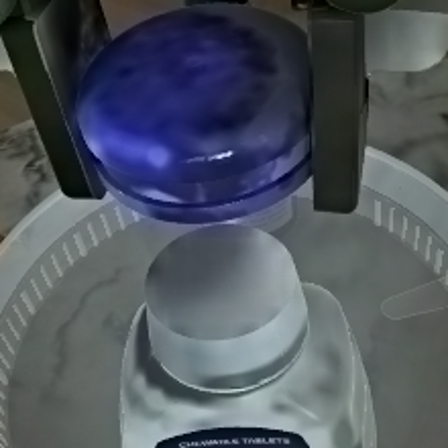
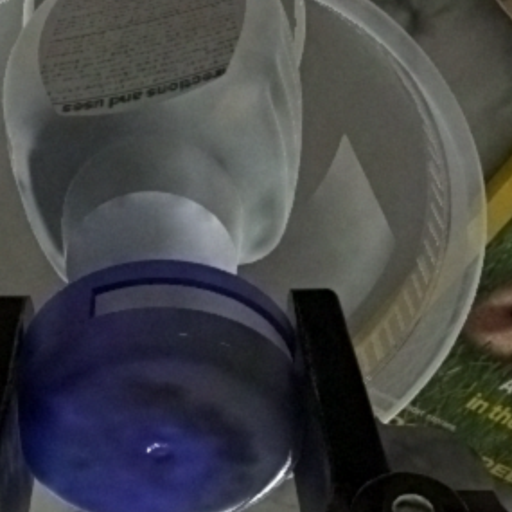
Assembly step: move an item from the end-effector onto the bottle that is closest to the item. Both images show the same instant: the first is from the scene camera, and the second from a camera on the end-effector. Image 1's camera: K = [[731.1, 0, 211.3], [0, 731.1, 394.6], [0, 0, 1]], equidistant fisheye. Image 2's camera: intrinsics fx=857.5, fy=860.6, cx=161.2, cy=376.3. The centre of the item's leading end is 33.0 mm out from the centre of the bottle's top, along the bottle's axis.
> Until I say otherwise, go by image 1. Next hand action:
Tilt the item's tail end 5 degrees away from the camera, pivoting on its leading end. Shift the item 3.4 mm left and 3.2 mm toward the camera. Then guide it straight on.
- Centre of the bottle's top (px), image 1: (219, 277)
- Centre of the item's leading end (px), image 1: (211, 134)
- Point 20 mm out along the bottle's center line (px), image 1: (204, 205)
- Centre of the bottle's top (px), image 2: (151, 268)
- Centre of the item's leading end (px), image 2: (160, 368)
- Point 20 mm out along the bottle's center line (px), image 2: (149, 337)
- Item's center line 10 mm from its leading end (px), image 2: (160, 421)
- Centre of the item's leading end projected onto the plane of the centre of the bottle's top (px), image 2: (162, 248)
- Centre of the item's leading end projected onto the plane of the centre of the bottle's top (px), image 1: (233, 263)
